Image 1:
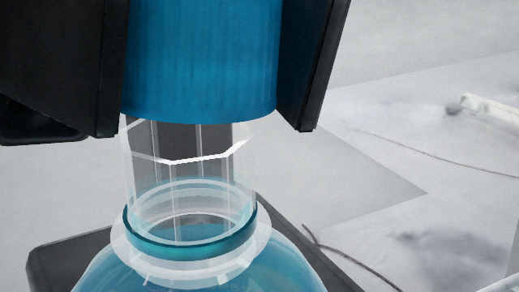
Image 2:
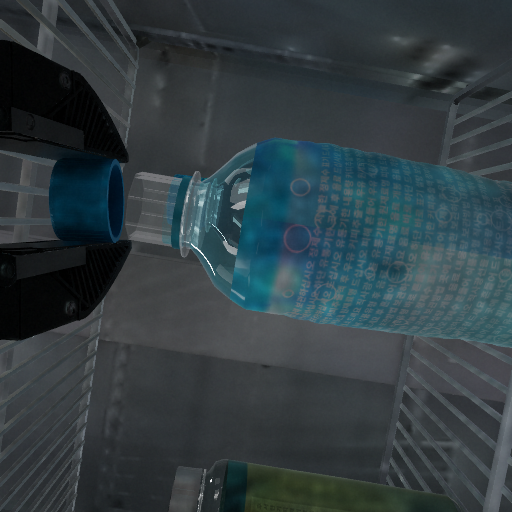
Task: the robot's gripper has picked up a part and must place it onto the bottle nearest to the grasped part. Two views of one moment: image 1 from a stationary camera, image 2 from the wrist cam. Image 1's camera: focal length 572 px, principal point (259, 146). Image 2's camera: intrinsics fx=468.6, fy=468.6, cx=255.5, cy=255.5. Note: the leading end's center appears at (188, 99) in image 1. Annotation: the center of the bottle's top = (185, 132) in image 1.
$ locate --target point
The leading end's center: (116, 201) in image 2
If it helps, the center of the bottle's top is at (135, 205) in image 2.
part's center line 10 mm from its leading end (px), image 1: (191, 42)
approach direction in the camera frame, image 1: [0.00, 0.90, 0.44]
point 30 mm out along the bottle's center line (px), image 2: (54, 191)
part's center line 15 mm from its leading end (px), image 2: (75, 200)
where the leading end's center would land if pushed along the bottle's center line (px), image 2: (137, 205)
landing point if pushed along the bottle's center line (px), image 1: (190, 139)
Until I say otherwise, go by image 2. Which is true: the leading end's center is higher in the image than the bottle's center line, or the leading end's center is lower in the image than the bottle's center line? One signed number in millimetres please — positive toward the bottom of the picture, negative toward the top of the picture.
-0.2
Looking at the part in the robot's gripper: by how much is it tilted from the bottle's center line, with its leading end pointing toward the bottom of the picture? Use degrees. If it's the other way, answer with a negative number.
-8
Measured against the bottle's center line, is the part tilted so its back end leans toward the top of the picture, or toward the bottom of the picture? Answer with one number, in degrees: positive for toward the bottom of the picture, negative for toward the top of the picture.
8
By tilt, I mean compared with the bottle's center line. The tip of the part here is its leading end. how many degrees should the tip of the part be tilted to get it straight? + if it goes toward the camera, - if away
+4°
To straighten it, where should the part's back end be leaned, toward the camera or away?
It should be leaned away from the camera.
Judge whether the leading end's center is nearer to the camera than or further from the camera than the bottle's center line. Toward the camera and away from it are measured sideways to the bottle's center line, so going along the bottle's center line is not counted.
further
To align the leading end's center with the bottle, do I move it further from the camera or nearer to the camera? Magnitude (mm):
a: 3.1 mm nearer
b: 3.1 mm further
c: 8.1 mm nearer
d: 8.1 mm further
a
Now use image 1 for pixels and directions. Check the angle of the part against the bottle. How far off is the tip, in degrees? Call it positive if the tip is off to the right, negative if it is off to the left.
-6°
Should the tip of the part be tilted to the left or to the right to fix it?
The tip should be tilted to the right.
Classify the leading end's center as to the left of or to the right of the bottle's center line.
right
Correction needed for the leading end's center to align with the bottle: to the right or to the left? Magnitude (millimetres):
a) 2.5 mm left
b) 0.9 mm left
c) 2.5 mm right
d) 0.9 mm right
b
